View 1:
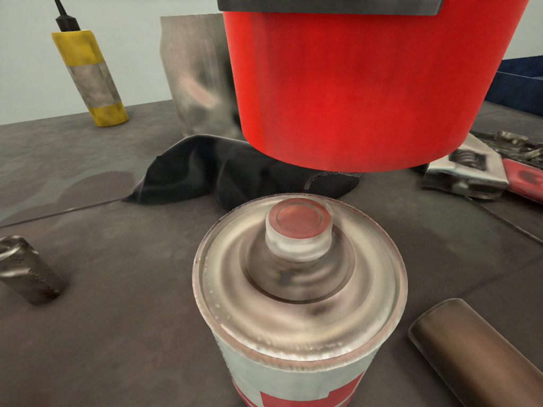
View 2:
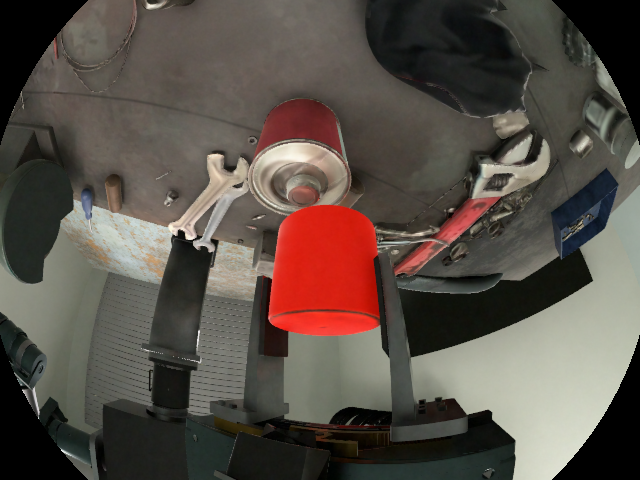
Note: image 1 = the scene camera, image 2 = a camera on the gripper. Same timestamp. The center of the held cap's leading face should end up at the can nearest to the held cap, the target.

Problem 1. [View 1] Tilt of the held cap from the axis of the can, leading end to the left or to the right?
right
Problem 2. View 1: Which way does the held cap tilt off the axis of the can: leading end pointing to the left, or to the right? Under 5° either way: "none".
none
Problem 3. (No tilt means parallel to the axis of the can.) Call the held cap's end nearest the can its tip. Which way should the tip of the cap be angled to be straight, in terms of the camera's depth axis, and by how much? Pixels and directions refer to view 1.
Toward the camera, 3°
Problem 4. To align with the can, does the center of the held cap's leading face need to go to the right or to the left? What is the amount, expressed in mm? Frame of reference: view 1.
10 mm left
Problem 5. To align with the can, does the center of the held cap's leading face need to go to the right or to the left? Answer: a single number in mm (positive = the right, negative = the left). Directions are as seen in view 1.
-10
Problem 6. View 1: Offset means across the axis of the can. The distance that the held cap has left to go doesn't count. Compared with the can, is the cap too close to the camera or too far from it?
Too far
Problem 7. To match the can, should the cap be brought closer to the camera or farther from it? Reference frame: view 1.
Closer
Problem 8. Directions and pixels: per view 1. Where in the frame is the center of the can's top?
[298, 216]
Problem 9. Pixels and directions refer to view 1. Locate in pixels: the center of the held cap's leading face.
[343, 114]
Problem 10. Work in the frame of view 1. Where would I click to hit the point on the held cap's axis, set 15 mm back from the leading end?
[351, 50]
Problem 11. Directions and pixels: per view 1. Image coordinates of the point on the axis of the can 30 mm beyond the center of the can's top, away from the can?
[302, 126]
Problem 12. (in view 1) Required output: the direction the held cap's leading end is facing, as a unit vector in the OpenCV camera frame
[0.09, 0.75, 0.65]
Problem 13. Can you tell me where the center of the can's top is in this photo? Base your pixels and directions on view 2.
[303, 196]
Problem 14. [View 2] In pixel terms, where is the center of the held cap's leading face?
[326, 238]
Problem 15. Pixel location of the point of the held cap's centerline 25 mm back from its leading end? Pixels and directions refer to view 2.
[326, 277]
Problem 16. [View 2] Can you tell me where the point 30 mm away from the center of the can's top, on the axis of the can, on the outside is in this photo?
[302, 234]
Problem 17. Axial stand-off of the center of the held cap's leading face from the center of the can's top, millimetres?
30 mm
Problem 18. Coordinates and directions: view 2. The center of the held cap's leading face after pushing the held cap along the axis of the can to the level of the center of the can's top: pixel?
[324, 200]
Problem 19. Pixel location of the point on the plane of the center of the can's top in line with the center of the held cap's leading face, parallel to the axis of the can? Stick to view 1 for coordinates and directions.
[331, 200]
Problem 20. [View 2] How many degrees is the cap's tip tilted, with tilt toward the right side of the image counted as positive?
3°
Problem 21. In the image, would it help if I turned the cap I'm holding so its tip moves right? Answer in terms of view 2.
No
